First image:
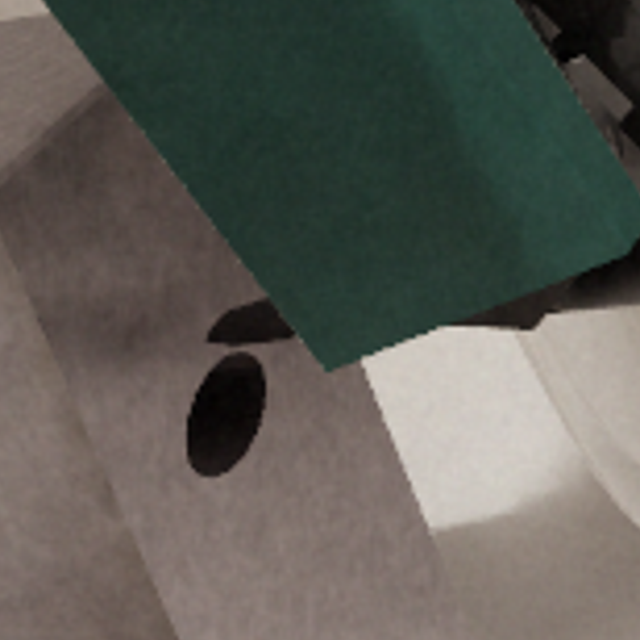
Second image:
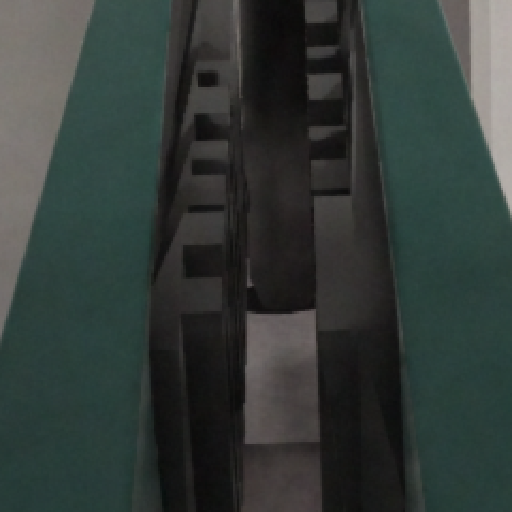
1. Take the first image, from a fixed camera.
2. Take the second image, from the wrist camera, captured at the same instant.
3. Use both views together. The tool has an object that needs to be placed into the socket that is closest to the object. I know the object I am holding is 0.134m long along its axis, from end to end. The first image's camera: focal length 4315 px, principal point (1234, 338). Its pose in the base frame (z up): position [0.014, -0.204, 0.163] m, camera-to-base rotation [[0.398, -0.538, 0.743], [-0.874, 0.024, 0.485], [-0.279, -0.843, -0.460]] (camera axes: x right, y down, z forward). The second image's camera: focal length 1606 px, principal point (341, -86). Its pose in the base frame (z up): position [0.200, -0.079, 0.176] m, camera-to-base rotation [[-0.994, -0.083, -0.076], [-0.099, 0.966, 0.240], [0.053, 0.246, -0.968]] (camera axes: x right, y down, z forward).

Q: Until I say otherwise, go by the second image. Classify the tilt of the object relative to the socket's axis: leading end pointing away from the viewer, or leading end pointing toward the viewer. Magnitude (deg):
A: away, 1°

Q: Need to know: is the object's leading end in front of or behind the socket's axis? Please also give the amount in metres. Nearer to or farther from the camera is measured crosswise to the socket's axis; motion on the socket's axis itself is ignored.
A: in front, 0.0063 m

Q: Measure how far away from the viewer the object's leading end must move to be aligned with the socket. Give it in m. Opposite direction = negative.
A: 0.0063
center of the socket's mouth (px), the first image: (226, 414)
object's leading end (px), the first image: (219, 325)
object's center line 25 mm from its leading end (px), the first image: (556, 279)
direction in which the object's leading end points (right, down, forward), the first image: [-0.91, 0.11, 0.39]
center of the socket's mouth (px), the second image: (289, 295)
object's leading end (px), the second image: (287, 306)
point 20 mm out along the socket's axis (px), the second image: (278, 77)
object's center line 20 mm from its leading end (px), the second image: (276, 79)
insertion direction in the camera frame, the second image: [0.04, 0.97, 0.25]
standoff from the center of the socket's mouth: 0.0024 m
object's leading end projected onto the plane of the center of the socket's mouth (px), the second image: (288, 332)
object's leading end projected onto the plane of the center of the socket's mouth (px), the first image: (189, 329)

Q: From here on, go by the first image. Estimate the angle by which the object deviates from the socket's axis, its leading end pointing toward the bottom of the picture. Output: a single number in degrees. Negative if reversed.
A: 1
